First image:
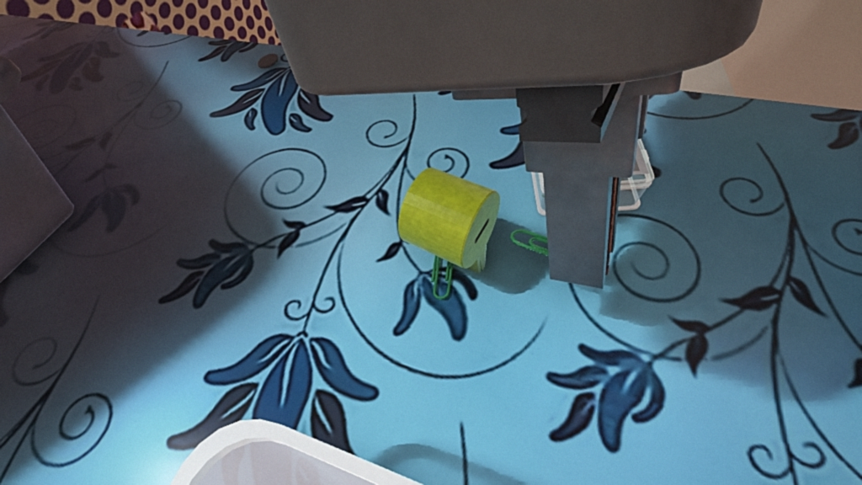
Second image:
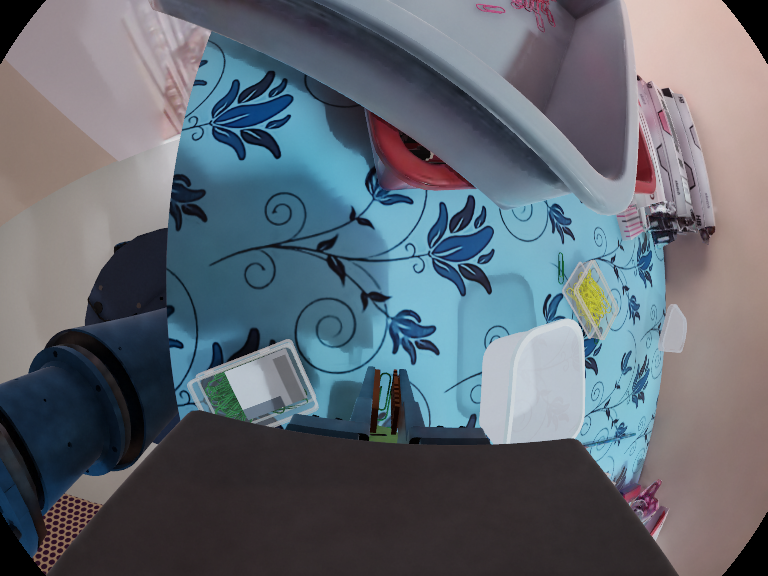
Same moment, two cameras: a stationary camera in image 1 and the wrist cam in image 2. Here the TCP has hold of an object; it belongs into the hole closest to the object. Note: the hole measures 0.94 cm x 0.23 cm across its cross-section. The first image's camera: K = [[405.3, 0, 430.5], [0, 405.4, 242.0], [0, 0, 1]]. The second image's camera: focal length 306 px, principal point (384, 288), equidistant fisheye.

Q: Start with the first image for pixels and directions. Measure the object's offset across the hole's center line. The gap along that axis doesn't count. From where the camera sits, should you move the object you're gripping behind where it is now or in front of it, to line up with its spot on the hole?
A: Behind
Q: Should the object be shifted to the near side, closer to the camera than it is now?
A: No
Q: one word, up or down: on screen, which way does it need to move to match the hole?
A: down
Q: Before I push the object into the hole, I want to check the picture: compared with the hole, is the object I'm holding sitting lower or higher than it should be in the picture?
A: higher
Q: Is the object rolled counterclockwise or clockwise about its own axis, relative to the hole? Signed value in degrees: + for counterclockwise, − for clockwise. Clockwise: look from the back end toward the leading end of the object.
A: -18.3
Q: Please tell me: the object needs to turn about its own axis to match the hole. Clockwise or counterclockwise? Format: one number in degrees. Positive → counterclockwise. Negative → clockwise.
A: 18.3
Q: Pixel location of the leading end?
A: (511, 233)
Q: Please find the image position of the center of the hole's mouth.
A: (481, 230)
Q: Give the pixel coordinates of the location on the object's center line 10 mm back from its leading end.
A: (539, 243)
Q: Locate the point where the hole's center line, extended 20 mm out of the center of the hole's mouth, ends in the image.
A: (536, 253)
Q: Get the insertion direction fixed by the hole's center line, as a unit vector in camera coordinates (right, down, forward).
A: [-0.85, -0.38, 0.36]
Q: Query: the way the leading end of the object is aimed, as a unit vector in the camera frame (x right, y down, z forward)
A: [-0.86, -0.34, 0.38]
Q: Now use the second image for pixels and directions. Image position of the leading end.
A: (379, 421)
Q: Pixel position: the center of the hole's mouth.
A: (378, 434)
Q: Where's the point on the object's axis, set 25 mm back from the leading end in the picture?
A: (386, 380)
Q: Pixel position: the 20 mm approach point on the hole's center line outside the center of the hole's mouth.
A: (383, 403)
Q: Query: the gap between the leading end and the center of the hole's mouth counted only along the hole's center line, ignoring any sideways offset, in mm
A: 10.1 mm
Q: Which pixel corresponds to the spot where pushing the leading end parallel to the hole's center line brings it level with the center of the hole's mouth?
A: (376, 436)
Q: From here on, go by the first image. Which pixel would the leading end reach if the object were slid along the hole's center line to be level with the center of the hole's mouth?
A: (484, 222)
